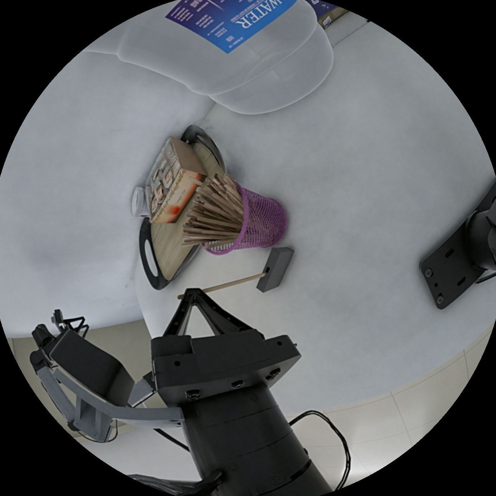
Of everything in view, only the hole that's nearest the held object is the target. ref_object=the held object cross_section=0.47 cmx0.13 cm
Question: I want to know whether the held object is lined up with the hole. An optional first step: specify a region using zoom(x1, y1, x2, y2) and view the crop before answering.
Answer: zoom(220, 220, 320, 320)
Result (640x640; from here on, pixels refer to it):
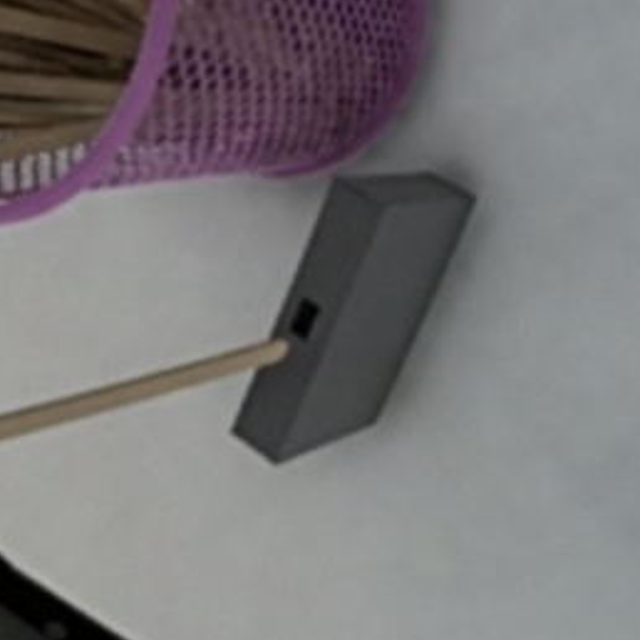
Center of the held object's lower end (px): [284, 347]
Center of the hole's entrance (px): [304, 318]
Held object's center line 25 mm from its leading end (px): [185, 376]
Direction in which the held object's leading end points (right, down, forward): [0.76, -0.11, 0.64]
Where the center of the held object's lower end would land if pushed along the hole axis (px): [318, 338]
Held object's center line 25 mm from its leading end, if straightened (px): [204, 368]
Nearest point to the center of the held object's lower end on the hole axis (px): [270, 327]

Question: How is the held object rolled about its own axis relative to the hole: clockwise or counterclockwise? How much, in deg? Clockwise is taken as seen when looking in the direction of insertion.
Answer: Hard to tell from this view: somewhere between 14° clockwise and 16° counterclockwise. A closer look or another angle would help.

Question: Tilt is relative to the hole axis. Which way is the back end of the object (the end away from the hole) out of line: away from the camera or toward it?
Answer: Away from the camera

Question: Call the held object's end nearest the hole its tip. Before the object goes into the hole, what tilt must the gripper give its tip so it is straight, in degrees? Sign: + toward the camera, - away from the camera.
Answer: -12°

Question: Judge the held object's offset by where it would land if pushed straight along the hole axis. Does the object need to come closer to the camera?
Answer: No.

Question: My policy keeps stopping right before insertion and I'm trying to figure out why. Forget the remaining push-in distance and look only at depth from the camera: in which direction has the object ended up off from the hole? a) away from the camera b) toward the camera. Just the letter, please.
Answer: b

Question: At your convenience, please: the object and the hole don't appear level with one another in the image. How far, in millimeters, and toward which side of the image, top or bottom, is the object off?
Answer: Toward the bottom, 4 mm

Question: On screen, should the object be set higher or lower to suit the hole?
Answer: higher
